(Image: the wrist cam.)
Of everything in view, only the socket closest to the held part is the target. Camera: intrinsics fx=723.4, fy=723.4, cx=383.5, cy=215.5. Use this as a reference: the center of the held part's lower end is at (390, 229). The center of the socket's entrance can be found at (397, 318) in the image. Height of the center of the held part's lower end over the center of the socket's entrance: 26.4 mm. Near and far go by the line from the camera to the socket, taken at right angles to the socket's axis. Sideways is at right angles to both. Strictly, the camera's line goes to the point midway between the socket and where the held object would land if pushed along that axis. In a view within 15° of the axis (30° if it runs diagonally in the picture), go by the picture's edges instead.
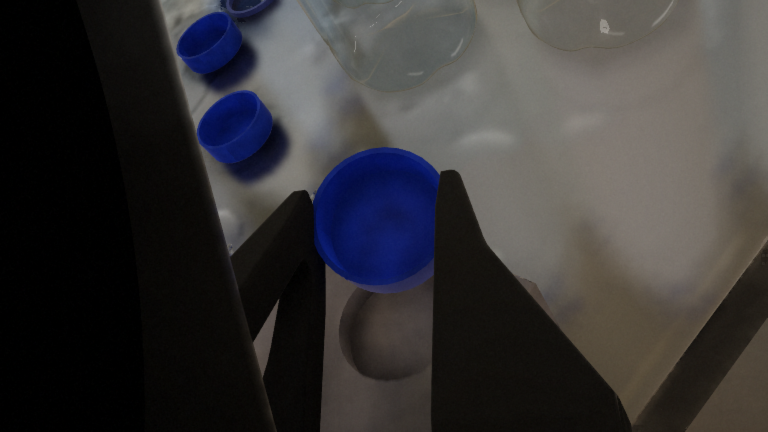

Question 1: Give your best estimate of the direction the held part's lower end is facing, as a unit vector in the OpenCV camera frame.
[0.22, 0.29, 0.93]
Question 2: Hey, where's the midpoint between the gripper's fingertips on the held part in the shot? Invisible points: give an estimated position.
(380, 201)
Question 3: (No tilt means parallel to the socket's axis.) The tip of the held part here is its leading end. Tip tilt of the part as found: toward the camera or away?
As found, the tip is tilted 22° away from the camera.
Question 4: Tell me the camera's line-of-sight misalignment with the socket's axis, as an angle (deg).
36
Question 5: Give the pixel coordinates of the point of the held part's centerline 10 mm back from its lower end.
(380, 215)
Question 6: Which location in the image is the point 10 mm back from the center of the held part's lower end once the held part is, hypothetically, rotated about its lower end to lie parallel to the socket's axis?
(371, 203)
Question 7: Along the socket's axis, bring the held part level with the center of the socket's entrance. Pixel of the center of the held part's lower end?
(434, 286)
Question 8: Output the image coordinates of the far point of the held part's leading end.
(350, 183)
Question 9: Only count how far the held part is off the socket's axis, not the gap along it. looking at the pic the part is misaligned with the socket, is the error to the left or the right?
to the right
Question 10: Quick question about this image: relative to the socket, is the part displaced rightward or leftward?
It's displaced rightward.
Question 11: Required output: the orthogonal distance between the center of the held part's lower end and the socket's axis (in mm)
12.1
